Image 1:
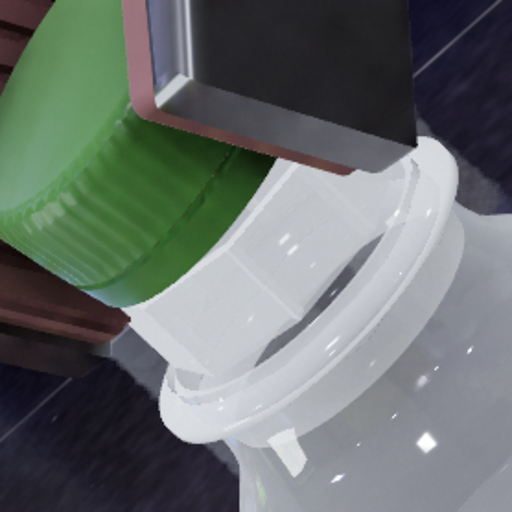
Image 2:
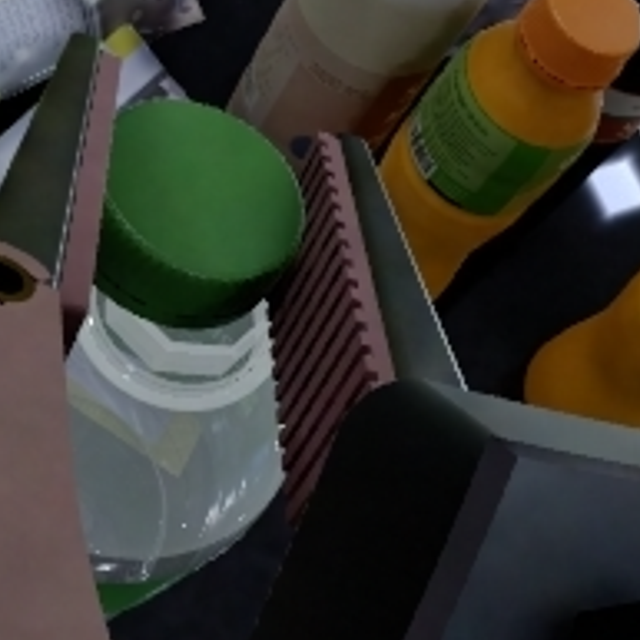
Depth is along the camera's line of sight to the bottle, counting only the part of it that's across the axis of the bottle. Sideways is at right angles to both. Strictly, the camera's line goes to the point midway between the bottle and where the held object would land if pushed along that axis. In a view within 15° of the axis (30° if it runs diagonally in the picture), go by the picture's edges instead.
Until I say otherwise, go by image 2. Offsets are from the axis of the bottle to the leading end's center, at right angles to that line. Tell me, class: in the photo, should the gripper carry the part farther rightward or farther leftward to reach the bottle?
It should carry it farther rightward.
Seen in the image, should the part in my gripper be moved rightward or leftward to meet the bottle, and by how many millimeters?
Rightward, 6.3 mm
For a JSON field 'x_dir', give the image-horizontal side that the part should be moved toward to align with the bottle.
right
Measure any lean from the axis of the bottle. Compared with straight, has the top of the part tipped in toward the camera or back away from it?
It has tipped 12 degrees back away from the camera.
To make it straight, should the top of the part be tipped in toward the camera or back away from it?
It should be tipped 12 degrees in toward the camera.
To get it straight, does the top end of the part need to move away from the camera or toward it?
Toward
